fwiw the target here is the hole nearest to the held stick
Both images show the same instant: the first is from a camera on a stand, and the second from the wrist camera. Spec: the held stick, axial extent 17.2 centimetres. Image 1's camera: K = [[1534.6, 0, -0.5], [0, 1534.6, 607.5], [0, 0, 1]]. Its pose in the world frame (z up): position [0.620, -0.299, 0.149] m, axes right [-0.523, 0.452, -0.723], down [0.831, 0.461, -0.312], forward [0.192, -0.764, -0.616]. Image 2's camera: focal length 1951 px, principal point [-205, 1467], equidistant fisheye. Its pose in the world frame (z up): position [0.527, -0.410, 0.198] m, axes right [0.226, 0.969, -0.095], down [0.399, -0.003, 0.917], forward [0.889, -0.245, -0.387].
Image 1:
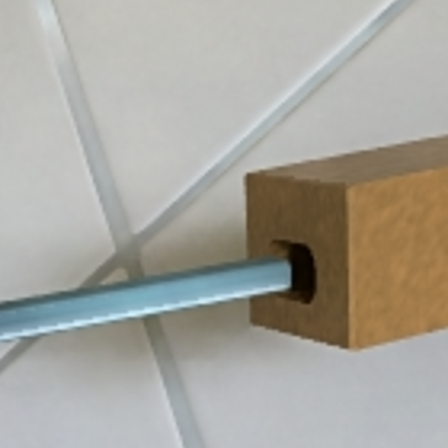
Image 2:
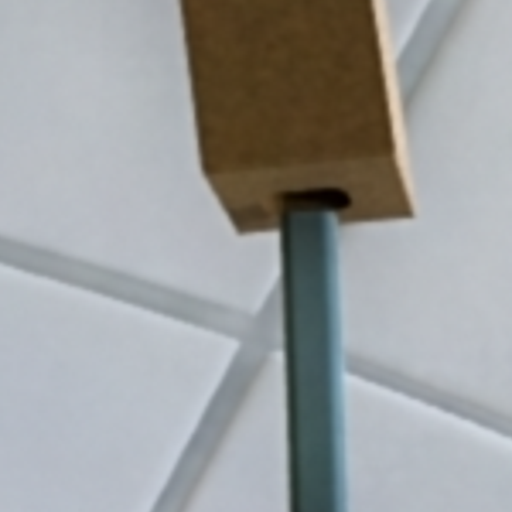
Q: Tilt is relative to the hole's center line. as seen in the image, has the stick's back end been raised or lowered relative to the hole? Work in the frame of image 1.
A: it's been raised.

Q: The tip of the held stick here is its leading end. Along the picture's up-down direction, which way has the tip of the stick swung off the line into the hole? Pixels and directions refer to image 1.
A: Downward

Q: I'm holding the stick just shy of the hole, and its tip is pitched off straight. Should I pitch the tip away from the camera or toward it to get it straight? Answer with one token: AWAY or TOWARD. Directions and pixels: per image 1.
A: AWAY

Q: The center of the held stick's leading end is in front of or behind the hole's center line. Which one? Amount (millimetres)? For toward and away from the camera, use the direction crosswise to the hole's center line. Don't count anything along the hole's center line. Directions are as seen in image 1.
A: 0.0 mm
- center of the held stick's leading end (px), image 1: [277, 272]
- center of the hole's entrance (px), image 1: [291, 271]
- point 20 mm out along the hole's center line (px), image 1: [89, 315]
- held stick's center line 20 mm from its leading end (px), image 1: [66, 310]
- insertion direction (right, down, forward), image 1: [0.89, -0.26, 0.37]
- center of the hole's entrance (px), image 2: [306, 201]
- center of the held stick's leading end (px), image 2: [307, 217]
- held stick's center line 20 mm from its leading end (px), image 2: [317, 454]
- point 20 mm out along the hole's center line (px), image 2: [332, 437]
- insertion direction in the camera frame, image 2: [-0.06, -0.97, -0.24]
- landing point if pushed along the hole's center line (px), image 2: [305, 201]
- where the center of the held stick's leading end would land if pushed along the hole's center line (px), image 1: [291, 269]
